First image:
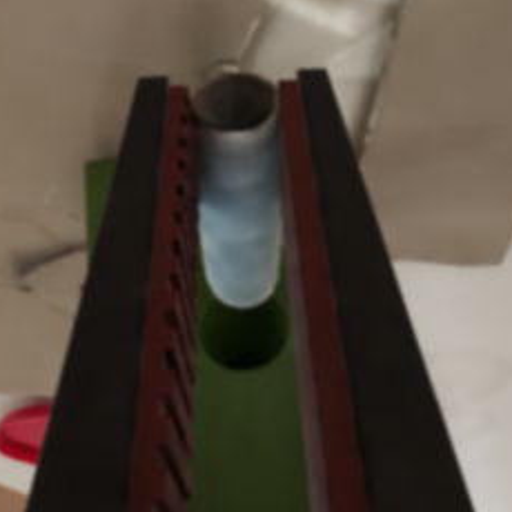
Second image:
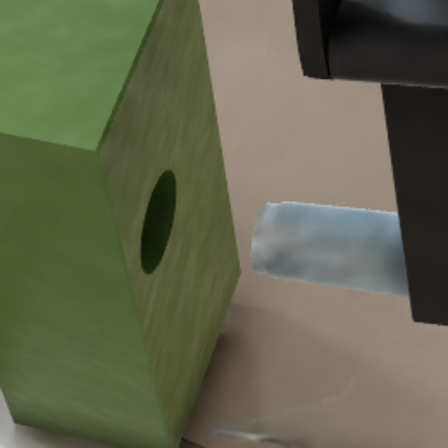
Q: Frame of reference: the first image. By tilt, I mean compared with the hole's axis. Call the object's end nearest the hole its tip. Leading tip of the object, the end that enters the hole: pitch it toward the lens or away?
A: Toward the lens
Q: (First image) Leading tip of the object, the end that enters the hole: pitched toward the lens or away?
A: Away
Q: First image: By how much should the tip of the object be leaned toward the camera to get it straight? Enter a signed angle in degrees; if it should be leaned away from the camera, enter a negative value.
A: 6°
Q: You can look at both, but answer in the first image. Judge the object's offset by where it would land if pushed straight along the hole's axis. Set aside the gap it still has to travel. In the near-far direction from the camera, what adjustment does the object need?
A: Move it farther from the camera.
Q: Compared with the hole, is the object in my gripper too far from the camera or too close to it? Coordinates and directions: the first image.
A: It's too close to the camera.
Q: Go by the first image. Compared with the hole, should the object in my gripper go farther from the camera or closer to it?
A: It should go farther from the camera.
